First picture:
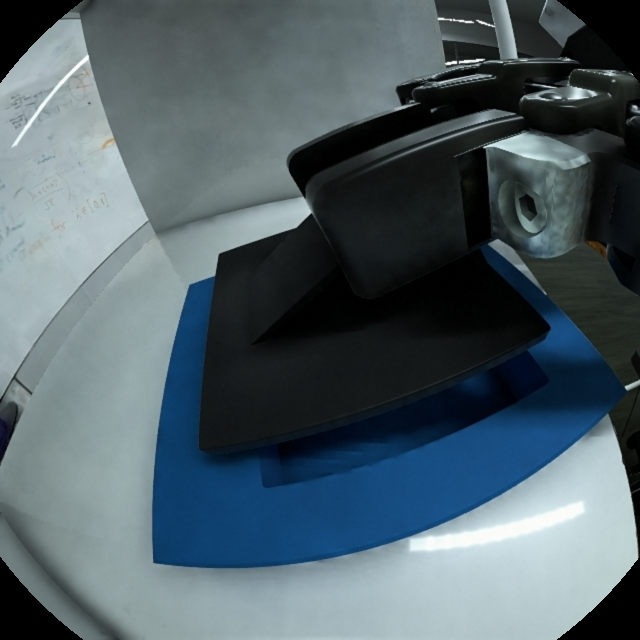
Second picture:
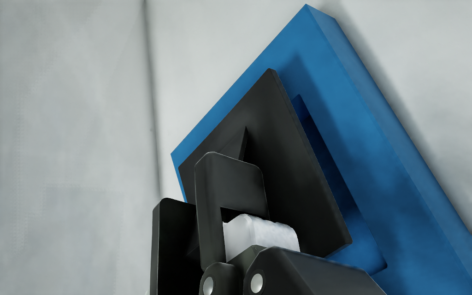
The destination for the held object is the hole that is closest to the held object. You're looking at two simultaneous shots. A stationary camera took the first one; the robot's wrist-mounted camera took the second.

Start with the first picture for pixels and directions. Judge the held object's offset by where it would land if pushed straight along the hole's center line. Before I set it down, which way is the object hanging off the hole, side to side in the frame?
Left
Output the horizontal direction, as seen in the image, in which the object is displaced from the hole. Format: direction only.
left
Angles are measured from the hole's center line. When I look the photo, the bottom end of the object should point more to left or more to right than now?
left
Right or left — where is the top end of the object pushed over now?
It is pushed over to the left.
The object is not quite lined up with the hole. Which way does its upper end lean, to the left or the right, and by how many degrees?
To the left, 2.4°
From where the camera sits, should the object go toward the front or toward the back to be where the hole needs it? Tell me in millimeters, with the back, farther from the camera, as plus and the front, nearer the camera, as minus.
-2 mm
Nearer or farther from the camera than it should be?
farther
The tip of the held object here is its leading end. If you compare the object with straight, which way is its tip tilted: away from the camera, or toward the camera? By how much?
Away from the camera, 2.1 degrees
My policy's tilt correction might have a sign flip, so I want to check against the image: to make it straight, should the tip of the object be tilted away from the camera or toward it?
The tip should be tilted toward the camera.
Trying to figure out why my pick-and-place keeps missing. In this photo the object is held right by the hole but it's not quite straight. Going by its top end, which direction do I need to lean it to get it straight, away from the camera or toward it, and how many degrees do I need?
Away from the camera, 2.1°
